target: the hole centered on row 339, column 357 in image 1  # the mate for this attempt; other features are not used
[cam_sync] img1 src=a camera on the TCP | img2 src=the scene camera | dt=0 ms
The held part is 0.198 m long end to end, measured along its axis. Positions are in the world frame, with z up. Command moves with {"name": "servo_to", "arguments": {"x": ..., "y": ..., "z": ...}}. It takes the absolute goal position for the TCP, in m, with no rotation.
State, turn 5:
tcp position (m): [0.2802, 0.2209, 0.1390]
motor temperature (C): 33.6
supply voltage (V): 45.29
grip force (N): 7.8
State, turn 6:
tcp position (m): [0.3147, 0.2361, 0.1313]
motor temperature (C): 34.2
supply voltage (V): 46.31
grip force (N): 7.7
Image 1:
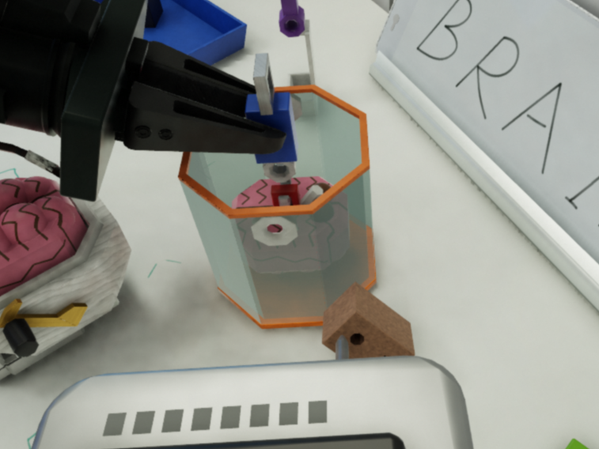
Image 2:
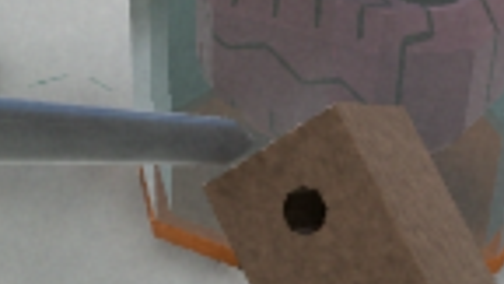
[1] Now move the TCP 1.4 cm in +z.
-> {"name": "servo_to", "arguments": {"x": 0.3147, "y": 0.2361, "z": 0.1453}}

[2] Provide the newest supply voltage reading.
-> 46.31 V

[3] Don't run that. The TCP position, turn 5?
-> [0.2802, 0.2209, 0.1390]
